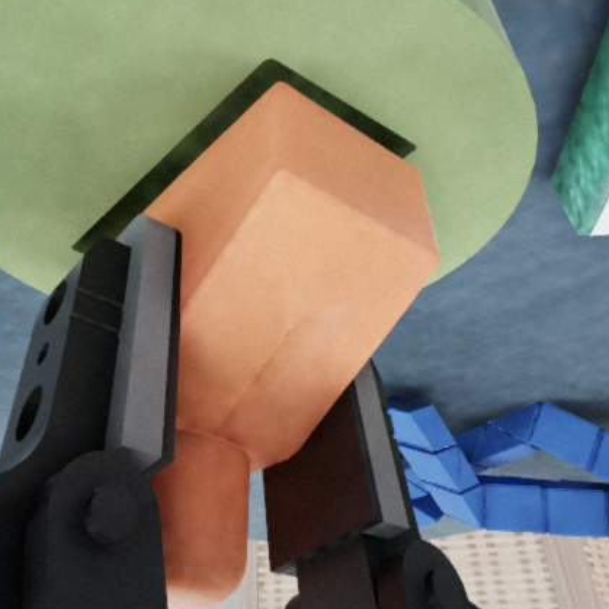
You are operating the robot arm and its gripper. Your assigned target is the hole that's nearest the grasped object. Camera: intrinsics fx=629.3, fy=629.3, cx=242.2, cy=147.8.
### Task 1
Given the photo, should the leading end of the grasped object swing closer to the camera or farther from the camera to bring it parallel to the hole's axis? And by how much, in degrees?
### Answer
closer, 3 degrees
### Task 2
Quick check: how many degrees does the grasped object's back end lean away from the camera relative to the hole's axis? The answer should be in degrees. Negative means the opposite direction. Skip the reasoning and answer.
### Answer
-3
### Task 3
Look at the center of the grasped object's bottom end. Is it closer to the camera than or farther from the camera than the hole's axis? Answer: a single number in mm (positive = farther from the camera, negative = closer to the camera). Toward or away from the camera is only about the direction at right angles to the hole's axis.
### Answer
0.5
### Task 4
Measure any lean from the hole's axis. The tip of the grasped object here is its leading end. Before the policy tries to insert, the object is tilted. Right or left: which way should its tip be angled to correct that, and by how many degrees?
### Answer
Left, 2 degrees
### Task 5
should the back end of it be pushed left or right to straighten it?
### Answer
right
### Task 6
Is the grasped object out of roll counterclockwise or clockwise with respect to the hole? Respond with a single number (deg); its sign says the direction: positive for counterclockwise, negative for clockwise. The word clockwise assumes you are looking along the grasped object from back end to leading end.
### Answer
1
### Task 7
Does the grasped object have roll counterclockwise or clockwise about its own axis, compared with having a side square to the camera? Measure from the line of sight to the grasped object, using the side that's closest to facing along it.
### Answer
clockwise
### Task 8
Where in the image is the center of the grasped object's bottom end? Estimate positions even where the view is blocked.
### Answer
(235, 222)
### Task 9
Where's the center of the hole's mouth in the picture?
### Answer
(227, 203)
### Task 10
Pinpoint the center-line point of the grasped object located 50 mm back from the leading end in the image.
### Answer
(221, 525)
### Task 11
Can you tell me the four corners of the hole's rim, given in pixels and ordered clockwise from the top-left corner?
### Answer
(69, 249), (267, 55), (419, 147), (201, 296)
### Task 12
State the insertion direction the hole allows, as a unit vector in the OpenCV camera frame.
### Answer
[0.00, -0.75, 0.66]
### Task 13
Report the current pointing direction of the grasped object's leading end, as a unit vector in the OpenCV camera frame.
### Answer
[0.03, -0.72, 0.70]
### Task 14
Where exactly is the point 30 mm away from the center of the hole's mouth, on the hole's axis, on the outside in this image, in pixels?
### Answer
(224, 355)
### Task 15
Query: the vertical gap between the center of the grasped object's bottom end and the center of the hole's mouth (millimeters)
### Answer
4.1 mm
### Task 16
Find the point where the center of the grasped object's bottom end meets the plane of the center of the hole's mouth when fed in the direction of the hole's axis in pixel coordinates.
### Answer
(235, 204)
